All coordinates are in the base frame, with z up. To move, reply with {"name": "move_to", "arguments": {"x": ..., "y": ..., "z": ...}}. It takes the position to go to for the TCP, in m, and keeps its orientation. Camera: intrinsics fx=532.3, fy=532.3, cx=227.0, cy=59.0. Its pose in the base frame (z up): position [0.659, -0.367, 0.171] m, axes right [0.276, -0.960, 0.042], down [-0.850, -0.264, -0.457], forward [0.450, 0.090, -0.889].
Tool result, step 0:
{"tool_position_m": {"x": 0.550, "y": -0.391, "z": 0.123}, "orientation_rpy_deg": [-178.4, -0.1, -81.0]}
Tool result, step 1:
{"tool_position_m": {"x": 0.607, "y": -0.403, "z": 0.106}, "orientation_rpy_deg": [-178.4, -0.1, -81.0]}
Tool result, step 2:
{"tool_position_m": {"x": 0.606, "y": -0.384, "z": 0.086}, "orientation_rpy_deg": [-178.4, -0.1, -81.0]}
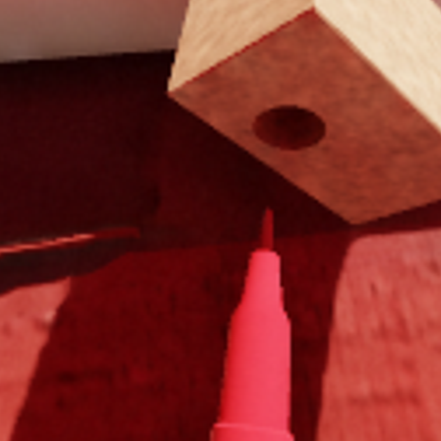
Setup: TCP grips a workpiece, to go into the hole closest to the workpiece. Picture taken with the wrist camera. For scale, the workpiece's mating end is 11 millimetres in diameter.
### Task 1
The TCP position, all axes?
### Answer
{"x": 0.606, "y": -0.384, "z": 0.086}
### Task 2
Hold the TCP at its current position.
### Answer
{"name": "move_to", "arguments": {"x": 0.606, "y": -0.384, "z": 0.086}}
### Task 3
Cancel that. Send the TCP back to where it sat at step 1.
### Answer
{"name": "move_to", "arguments": {"x": 0.607, "y": -0.403, "z": 0.106}}
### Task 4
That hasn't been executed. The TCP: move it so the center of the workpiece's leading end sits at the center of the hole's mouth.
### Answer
{"name": "move_to", "arguments": {"x": 0.626, "y": -0.385, "z": 0.073}}
